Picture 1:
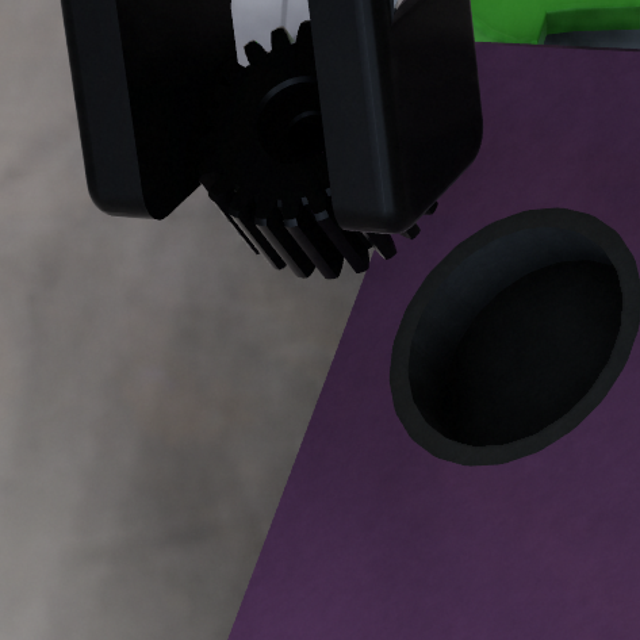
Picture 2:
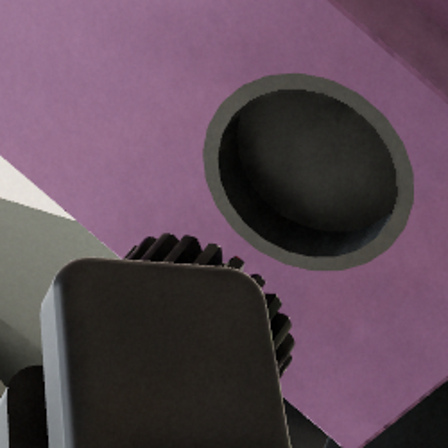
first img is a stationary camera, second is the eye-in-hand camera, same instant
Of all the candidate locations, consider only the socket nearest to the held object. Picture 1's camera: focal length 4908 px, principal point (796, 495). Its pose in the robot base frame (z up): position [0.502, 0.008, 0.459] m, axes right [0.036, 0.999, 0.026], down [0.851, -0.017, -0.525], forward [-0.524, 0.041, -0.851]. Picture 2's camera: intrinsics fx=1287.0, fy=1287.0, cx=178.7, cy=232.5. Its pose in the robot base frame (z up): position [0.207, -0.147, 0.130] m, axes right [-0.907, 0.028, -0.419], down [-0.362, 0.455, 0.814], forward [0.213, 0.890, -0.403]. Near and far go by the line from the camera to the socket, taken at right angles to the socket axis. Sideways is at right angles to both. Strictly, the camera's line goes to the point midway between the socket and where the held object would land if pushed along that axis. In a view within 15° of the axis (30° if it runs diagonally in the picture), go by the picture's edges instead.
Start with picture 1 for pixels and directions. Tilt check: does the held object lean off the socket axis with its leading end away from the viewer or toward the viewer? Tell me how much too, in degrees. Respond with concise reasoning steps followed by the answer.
If it were straight, the held object would be seen about 46° from end-on
It's seen about 35° from end-on
Its tail end leans 46 - 35 = 11° toward the viewer, so its leading end points away from the viewer
So: Away, 11°
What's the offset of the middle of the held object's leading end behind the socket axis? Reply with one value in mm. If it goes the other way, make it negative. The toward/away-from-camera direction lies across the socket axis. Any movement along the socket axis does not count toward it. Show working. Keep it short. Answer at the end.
Picture 1: leading end at (341, 178), socket at (514, 335)
Picture 2: leading end at (209, 308), socket at (305, 176)
Let g be the gap along the axis, d the offset away from picture 1's camera, and s the offset downward in picture 1
s ≈ 0.1 mm
In picture 1 it looks 22.0 mm out along the axis: 0.68 g + 0.73 d = 22.0
In picture 2 it looks 18.1 mm out along the axis: 0.55 g - 0.67 d - 0.49 s = 18.1
Solving: g = 32.7 mm, d = -0.3 mm
So: -0.3
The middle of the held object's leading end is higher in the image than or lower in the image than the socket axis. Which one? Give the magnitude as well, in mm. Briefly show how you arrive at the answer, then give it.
Leading end at (341, 178), socket at (514, 335)
Gap along the axis ≈ 32.6 mm
Pushed straight in, it lands at (514, 337)
Its miss has a component of 1.1 px toward the bottom of the picture
Scale that way ≈ 10.02 px/mm
Offset = 1.1 / 10.02 = 0.1 mm
So: Lower, 0.1 mm
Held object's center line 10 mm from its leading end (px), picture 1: (304, 129)
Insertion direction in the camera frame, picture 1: [0.46, 0.44, 0.78]
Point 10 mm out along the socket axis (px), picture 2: (279, 212)
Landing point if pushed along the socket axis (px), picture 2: (303, 175)
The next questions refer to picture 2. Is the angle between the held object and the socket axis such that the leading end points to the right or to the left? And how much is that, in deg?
Right, 1°
